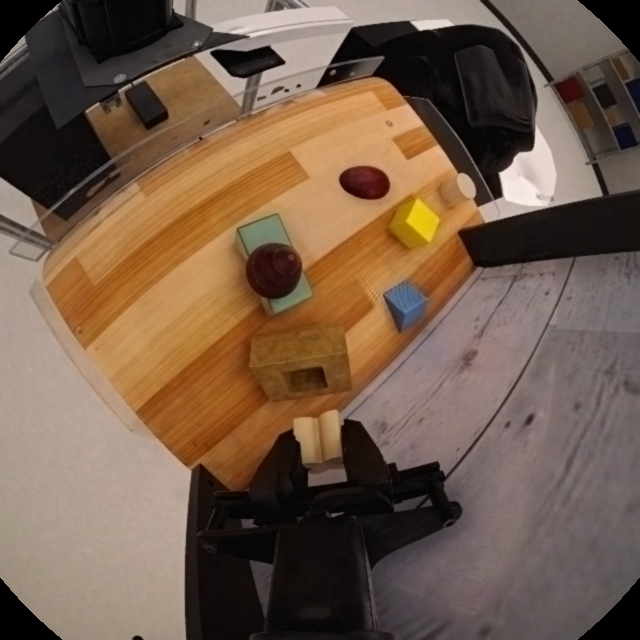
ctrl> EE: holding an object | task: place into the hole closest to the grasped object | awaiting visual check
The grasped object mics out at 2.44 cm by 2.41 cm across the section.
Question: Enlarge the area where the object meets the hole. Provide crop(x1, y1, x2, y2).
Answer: crop(260, 310, 420, 470)
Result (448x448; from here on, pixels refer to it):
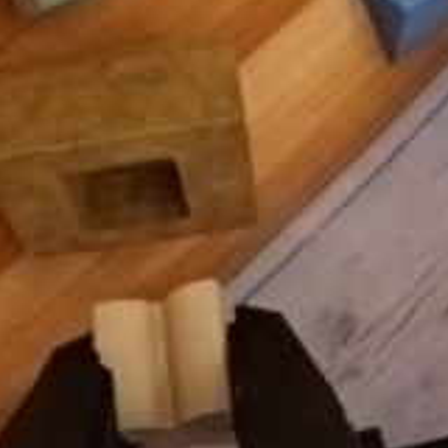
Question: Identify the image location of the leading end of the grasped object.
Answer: [170, 315]
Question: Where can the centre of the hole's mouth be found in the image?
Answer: [127, 197]
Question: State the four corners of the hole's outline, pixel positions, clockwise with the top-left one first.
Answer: [57, 174], [174, 156], [190, 217], [85, 233]
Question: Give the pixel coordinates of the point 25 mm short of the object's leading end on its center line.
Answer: [184, 435]
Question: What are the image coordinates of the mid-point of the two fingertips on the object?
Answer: [176, 362]
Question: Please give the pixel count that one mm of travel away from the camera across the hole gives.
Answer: 2.5
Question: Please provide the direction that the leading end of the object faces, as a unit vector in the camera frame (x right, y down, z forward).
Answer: [-0.10, -0.70, 0.71]
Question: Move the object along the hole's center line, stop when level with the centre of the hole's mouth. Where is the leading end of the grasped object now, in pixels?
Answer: [158, 185]
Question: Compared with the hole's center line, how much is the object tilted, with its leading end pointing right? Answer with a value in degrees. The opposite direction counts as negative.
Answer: -1
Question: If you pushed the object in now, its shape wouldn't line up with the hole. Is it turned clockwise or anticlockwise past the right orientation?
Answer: It's turned anticlockwise past it.
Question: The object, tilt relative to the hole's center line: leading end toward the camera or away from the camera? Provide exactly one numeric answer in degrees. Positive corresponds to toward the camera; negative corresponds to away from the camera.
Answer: 0
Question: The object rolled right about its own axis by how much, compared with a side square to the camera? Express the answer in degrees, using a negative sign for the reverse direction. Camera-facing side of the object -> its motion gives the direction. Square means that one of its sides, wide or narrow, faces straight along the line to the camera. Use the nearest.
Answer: -16
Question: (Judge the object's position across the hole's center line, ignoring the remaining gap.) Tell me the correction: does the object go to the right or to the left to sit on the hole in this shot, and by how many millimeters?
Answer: To the left, 7.1 millimeters
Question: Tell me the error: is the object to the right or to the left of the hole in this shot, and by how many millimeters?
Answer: To the right, 7.1 millimeters
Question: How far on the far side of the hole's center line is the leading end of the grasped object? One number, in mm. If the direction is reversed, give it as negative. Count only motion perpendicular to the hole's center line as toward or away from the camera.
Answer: -4.1
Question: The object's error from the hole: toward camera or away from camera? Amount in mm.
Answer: Toward camera, 4.1 mm.
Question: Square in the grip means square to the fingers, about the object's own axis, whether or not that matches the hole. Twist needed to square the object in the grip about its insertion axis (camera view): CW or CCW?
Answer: CW
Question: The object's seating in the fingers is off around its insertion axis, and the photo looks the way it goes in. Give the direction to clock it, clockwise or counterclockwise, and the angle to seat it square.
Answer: clockwise, 9°
